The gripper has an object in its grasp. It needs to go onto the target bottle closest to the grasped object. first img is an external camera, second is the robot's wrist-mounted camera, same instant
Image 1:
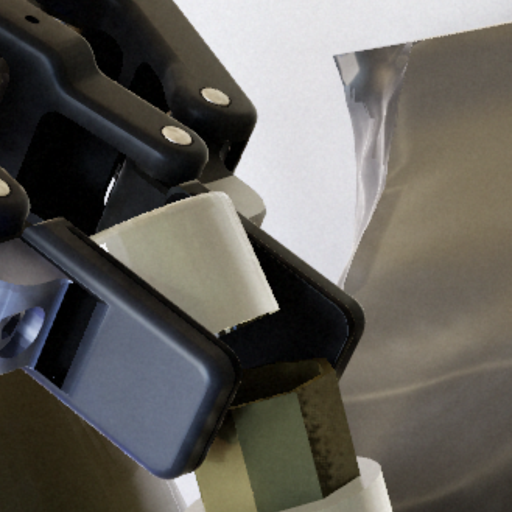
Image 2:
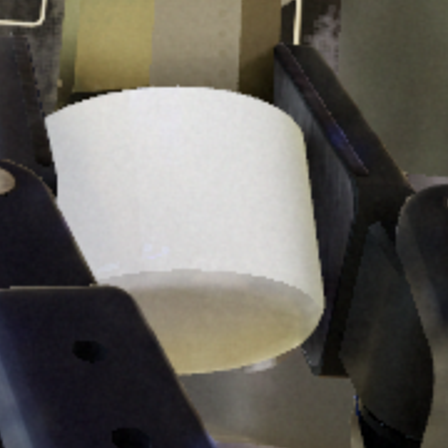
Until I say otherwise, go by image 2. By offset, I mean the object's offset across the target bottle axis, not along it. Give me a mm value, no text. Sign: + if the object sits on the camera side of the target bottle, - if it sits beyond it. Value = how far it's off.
9.4

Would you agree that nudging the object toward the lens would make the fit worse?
Yes

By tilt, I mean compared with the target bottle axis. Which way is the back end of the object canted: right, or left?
It's canted right.

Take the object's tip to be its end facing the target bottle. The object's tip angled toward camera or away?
away
